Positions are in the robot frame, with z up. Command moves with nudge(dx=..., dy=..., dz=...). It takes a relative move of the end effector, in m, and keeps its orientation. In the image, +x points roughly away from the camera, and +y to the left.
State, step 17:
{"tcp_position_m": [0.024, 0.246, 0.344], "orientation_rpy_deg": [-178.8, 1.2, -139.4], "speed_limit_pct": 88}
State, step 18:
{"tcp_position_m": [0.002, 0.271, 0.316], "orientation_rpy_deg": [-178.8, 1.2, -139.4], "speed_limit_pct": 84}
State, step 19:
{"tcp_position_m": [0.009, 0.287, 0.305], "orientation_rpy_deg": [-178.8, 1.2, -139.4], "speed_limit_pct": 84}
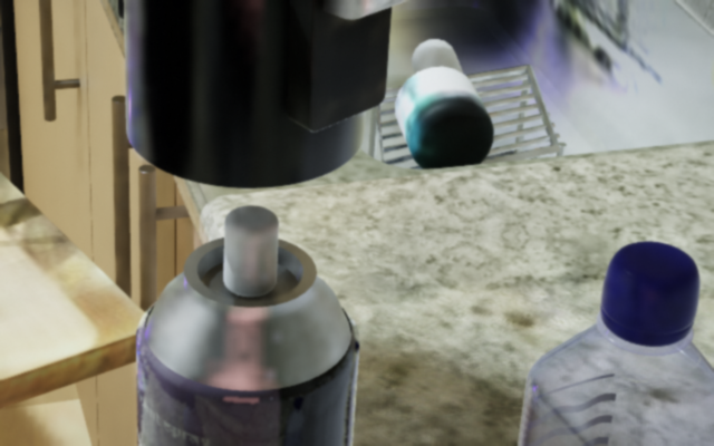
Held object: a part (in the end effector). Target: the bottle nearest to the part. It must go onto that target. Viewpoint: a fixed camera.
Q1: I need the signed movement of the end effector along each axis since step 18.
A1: [0.007, 0.016, -0.011]
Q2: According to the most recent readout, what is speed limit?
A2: 84%
